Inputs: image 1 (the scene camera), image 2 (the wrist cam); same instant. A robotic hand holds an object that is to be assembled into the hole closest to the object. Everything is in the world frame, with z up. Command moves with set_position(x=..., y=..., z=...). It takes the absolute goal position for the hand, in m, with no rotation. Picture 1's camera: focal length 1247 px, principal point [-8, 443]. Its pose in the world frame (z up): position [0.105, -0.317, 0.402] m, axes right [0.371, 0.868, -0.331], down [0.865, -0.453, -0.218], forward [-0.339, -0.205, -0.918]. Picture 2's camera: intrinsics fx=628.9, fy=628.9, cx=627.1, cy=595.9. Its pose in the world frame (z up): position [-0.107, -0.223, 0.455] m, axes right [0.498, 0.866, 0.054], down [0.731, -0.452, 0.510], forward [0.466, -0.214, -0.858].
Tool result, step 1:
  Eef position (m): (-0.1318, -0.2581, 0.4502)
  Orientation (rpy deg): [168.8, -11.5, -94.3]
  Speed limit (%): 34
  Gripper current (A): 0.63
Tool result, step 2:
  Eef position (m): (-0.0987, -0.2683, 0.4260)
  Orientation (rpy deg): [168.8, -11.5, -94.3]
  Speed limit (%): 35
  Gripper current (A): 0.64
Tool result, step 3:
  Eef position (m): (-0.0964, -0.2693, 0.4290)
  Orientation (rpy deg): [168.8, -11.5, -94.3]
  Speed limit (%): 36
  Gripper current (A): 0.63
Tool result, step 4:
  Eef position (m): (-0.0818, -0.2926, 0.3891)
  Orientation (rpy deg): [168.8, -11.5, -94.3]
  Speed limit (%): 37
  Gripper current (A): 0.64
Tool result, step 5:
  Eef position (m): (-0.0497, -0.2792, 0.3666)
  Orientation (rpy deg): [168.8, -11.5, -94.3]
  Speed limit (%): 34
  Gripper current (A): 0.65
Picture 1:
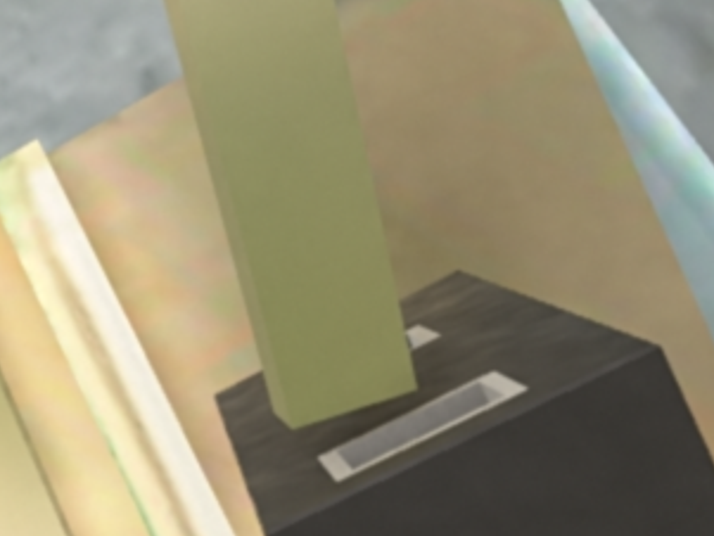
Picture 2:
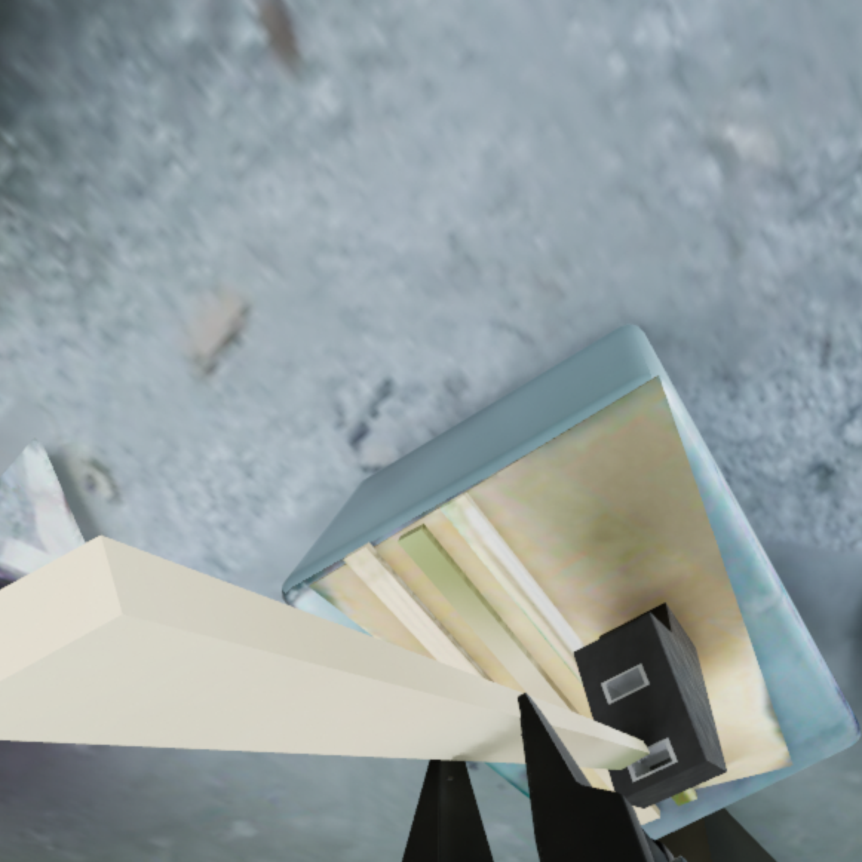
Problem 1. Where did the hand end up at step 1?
(-0.1318, -0.2581, 0.4502)

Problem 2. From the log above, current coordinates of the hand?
(-0.0497, -0.2792, 0.3666)

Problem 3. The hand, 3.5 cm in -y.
set_position(x=-0.0497, y=-0.3142, z=0.3666)

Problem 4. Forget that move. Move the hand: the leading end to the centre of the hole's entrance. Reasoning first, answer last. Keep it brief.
Now at (-0.0497, -0.2792, 0.3666)
Move by (0.0059, 0.0057, 0.0007)
x: -0.0497 + 0.0059 = -0.0438
y: -0.2792 + 0.0057 = -0.2735
z: 0.3666 + 0.0007 = 0.3673
So: set_position(x=-0.0438, y=-0.2735, z=0.3673)
